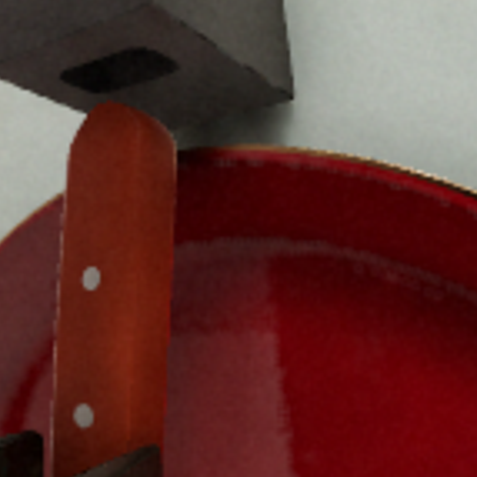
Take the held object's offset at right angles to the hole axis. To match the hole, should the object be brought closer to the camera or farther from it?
Closer
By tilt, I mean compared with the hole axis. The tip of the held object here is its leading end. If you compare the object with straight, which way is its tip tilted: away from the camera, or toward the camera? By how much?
Away from the camera, 4.1 degrees
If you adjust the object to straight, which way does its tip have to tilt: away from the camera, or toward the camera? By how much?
Toward the camera, 4.1 degrees
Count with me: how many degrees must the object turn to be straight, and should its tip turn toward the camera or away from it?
4.1 degrees, toward the camera.
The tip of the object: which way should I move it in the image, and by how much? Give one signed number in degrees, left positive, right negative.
3.0°
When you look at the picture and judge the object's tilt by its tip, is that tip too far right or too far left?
The tip is too far right.
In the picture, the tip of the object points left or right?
right
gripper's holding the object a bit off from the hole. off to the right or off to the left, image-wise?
to the right
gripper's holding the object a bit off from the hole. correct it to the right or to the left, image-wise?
to the left
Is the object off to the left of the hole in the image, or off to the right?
It's off to the right.
